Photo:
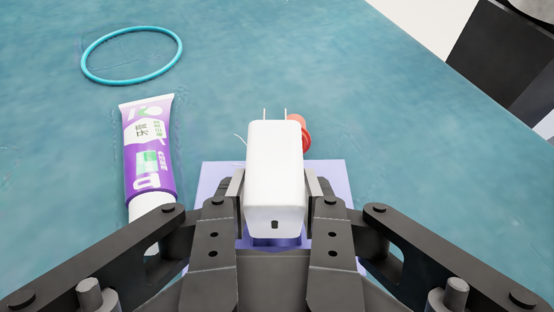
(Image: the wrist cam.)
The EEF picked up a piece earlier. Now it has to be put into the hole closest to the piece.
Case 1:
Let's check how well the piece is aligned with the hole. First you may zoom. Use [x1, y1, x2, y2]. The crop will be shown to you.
[220, 120, 400, 300]
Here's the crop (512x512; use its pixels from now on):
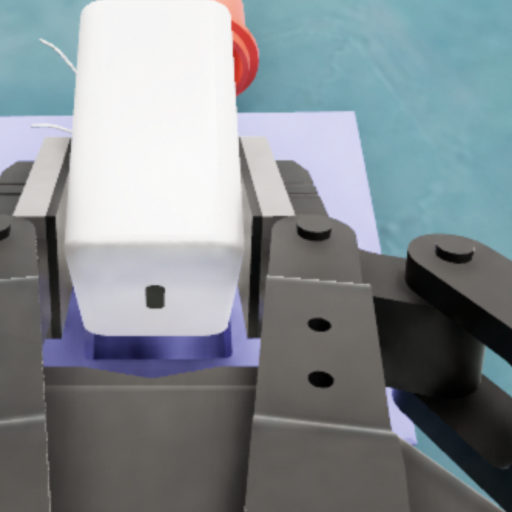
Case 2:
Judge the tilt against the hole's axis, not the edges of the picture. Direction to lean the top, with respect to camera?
Away from the camera.
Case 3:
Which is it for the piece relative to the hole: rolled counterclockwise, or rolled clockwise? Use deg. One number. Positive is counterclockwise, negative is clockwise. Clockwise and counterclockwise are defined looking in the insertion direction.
-1
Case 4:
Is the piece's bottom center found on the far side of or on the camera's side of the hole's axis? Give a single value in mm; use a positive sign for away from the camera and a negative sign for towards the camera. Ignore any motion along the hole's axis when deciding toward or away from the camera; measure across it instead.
2.7
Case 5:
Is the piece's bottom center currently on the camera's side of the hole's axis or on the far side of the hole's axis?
Far side
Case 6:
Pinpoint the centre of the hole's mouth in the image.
(157, 245)
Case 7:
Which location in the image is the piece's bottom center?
(156, 225)
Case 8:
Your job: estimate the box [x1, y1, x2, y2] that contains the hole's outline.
[83, 148, 232, 360]
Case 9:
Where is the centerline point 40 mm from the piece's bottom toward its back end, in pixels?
(155, 135)
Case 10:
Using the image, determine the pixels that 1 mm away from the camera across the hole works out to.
4.0
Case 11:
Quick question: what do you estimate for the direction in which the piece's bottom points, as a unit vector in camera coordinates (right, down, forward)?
[0.00, 0.55, 0.84]
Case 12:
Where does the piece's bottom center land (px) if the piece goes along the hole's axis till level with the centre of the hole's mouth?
(156, 234)
